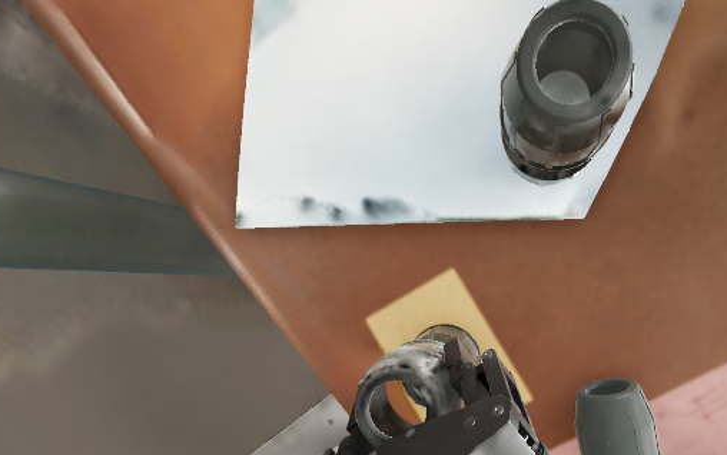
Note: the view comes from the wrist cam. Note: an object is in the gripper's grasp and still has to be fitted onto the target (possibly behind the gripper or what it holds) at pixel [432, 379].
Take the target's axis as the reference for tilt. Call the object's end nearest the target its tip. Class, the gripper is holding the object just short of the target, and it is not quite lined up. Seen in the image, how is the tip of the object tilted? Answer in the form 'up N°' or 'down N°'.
down 6°
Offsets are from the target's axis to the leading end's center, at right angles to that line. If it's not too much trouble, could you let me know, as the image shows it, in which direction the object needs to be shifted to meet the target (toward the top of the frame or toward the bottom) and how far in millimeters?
Toward the bottom of the frame, 3.4 mm
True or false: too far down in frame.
False
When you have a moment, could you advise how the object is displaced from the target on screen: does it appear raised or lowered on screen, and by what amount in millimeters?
Raised, 3.4 mm
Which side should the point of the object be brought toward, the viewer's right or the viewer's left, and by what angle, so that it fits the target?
The viewer's left, 3°
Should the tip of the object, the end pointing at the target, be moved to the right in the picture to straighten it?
No
